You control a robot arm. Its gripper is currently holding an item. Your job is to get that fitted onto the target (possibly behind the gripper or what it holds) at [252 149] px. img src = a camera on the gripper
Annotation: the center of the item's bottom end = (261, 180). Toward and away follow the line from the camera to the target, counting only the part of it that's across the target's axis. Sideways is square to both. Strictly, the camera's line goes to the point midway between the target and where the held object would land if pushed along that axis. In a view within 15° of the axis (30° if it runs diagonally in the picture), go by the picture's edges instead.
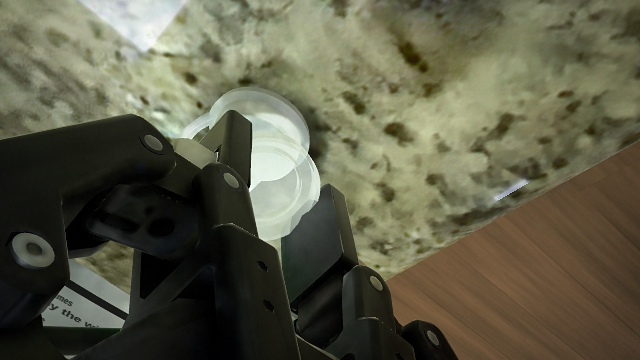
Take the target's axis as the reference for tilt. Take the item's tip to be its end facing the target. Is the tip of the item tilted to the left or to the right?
The tip is tilted to the left.
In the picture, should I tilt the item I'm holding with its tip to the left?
No
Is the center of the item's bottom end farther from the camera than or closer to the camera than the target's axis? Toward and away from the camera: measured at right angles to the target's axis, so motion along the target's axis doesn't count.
farther
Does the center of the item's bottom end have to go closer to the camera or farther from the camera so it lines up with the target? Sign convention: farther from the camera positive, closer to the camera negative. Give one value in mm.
-1.3
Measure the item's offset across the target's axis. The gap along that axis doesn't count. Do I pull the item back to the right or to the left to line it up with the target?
left
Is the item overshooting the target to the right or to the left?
right
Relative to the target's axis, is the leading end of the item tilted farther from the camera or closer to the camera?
farther
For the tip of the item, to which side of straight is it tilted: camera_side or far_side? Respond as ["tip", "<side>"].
["tip", "far_side"]
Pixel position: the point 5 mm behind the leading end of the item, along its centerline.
(263, 188)
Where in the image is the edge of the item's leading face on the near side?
(276, 130)
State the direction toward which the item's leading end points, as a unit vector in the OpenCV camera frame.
[-0.18, -0.41, 0.90]
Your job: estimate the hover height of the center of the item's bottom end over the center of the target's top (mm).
9.8
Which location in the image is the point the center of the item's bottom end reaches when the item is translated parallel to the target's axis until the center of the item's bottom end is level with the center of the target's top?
(269, 159)
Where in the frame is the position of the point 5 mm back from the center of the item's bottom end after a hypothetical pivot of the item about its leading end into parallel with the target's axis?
(256, 192)
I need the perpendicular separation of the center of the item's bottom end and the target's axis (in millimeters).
6.0
